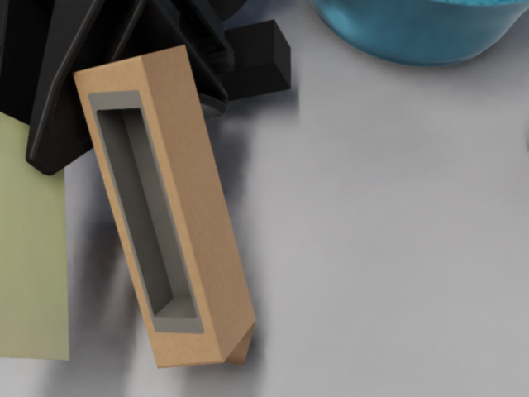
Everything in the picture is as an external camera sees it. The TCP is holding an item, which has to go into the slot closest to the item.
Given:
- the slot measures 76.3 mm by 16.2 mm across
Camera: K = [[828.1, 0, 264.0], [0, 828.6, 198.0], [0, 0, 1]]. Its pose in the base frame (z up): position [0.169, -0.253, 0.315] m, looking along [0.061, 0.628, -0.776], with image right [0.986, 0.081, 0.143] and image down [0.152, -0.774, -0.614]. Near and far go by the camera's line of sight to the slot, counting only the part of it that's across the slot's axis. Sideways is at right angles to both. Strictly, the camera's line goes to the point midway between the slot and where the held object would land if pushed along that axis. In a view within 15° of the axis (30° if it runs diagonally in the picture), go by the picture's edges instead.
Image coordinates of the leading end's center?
[48, 247]
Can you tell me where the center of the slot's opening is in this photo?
[147, 216]
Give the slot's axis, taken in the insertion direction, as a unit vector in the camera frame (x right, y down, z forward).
[0.30, -0.27, 0.92]
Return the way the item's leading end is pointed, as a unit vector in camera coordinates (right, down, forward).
[0.38, 0.17, 0.91]
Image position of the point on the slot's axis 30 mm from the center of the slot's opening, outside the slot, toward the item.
[105, 244]
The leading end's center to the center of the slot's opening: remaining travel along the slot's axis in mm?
17 mm
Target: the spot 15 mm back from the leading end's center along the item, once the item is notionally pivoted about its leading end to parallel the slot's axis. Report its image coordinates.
[22, 262]
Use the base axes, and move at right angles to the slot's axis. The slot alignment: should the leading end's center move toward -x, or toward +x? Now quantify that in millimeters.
25 mm +x
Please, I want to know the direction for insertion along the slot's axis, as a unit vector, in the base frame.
[0.31, 0.81, -0.50]
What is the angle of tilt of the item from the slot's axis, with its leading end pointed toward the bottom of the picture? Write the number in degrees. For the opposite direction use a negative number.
24
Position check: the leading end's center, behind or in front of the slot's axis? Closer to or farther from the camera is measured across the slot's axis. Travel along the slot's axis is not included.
Behind
